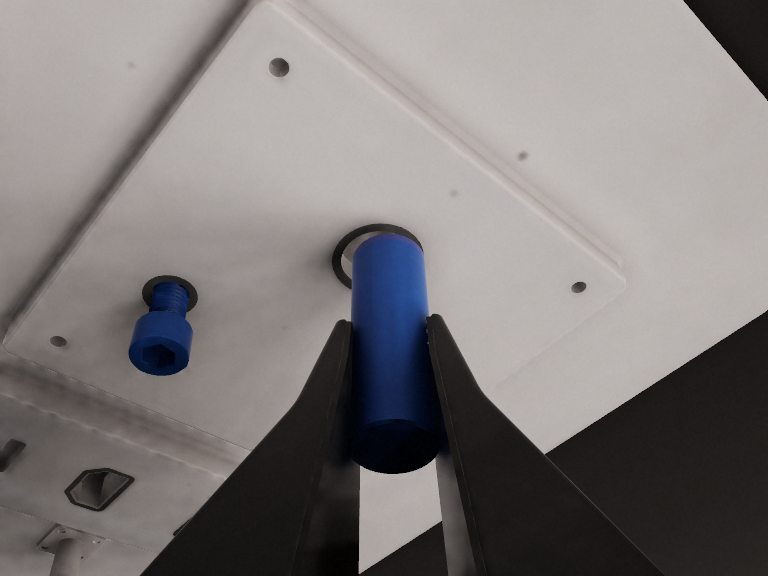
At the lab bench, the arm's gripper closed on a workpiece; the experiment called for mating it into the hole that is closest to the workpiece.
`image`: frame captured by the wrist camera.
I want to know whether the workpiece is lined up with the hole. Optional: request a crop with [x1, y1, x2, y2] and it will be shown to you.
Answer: [220, 160, 630, 570]
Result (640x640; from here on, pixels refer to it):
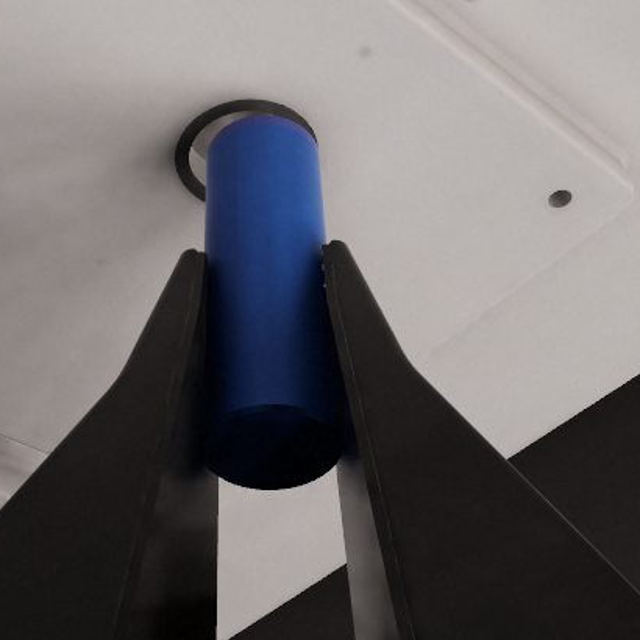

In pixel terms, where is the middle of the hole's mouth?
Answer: (246, 157)

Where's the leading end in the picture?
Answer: (263, 157)

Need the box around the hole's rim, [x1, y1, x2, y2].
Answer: [189, 111, 304, 200]

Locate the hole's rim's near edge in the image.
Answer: (240, 111)

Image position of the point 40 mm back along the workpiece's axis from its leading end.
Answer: (269, 384)

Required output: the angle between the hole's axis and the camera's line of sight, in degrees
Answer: 40°

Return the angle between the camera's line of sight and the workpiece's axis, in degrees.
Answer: 41°

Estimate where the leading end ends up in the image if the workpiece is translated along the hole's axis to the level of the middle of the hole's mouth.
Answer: (259, 129)

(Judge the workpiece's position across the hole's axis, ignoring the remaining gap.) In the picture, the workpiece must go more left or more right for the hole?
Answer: More left

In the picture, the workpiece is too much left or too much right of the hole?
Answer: Too much right

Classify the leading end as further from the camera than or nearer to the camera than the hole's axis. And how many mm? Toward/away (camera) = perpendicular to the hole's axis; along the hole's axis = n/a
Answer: Nearer, 5 mm

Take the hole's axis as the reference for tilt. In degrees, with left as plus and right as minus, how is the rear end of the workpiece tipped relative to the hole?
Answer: +4°

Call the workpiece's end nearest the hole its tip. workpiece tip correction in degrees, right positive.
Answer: -4

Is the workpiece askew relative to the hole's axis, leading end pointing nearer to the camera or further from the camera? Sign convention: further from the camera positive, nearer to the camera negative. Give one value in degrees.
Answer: -1
